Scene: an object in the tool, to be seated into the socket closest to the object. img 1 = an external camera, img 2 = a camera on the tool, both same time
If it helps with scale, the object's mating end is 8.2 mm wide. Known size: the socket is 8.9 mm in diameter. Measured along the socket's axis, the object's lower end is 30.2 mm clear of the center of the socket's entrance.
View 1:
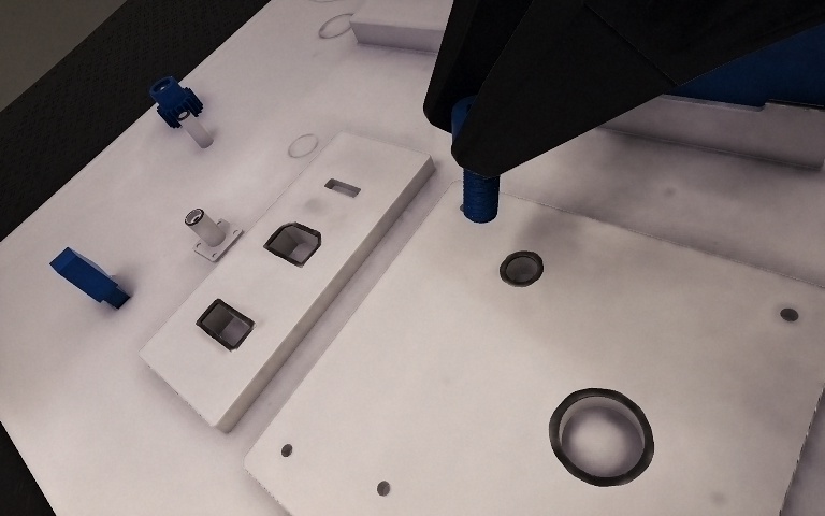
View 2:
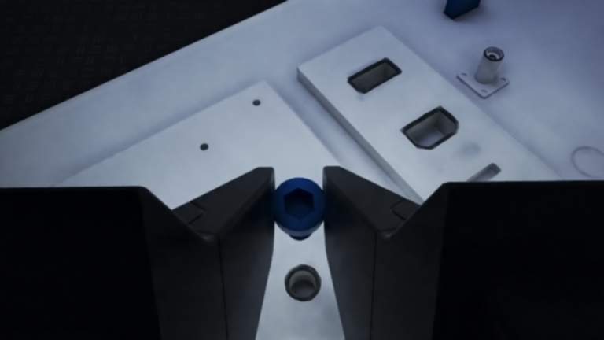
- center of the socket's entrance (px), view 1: [521, 268]
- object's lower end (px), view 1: [480, 212]
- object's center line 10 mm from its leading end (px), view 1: [481, 179]
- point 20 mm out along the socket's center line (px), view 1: [510, 225]
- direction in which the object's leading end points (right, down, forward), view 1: [0.08, 0.67, 0.74]
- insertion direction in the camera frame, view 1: [0.31, 0.56, 0.76]
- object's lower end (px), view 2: [299, 226]
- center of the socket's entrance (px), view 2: [302, 282]
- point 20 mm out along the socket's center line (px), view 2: [301, 260]
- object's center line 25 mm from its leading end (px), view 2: [298, 206]
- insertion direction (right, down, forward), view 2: [0.02, 0.54, 0.84]
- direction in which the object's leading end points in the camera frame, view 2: [0.00, 0.30, 0.95]
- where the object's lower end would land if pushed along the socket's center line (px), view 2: [301, 264]
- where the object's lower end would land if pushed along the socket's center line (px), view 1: [502, 279]
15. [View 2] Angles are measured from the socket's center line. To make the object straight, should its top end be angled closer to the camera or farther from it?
It should be angled farther from the camera.
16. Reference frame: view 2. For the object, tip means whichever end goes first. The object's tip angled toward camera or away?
away
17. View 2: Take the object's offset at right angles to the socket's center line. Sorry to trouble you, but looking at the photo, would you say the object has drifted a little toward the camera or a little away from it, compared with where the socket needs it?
away
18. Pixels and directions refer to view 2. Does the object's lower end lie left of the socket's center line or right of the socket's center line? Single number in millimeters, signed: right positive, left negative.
-0.2
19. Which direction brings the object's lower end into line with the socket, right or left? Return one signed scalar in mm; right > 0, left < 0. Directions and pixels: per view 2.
+0.2
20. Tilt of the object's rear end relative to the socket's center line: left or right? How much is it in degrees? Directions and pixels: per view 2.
0°
